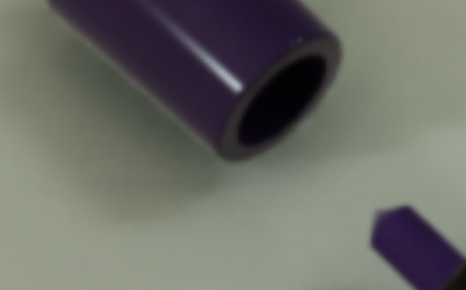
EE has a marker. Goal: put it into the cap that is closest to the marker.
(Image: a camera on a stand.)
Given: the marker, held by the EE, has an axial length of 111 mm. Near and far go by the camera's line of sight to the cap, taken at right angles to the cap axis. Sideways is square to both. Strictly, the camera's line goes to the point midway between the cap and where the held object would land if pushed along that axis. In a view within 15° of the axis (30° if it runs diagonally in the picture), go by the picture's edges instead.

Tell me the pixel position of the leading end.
[374, 210]
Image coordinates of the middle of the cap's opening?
[282, 100]
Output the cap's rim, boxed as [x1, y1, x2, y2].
[236, 54, 326, 146]
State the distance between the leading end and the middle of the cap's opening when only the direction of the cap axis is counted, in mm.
12.8
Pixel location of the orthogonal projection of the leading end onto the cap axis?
[385, 196]
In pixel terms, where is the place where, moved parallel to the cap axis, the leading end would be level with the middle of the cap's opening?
[272, 114]
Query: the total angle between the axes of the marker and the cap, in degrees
1
